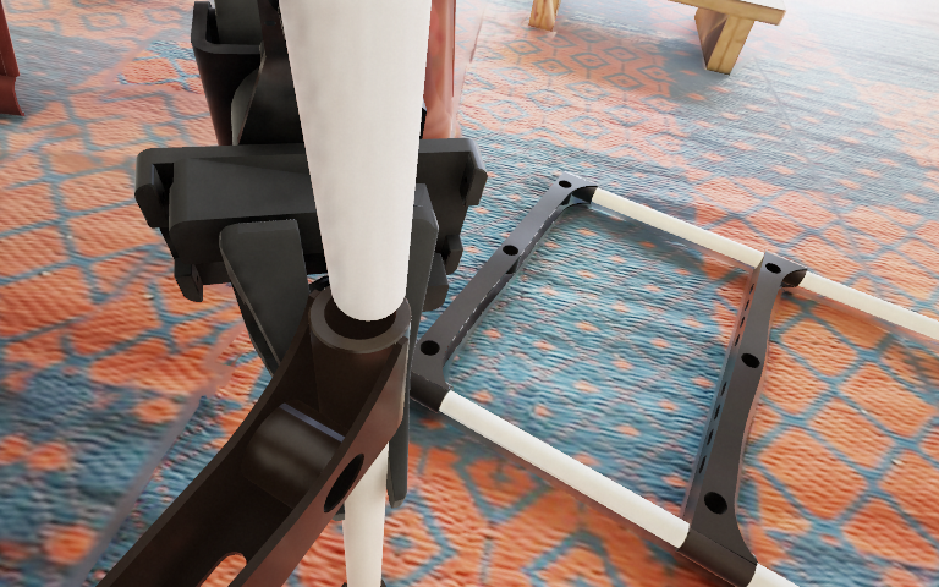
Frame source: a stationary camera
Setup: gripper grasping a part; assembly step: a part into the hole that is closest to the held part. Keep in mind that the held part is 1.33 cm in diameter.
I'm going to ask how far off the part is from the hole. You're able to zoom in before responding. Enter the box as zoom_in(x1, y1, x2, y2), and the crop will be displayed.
zoom_in(140, 40, 610, 510)
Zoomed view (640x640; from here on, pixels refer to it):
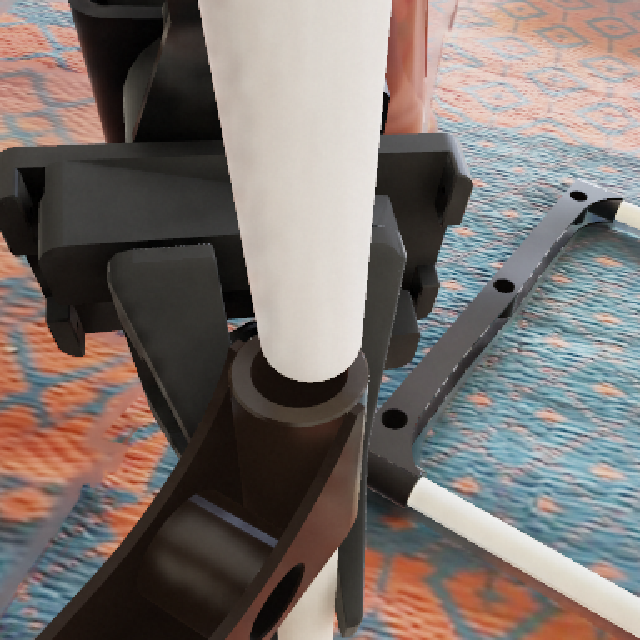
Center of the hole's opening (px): (300, 370)
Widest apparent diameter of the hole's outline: 99 px
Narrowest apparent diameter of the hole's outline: 72 px
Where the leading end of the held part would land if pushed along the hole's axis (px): (311, 372)
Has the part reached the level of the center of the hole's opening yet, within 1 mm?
No
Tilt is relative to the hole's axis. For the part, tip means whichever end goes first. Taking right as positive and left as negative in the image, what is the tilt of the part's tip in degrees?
2°
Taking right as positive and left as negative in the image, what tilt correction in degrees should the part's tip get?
-2°
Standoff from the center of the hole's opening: 7.4 mm
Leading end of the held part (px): (311, 336)
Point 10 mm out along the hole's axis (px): (299, 319)
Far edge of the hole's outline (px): (300, 335)
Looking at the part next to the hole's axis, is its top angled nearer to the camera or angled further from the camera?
Nearer
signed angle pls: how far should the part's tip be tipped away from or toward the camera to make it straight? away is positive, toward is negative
-17°
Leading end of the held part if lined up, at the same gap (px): (299, 333)
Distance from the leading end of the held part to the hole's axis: 1.6 mm
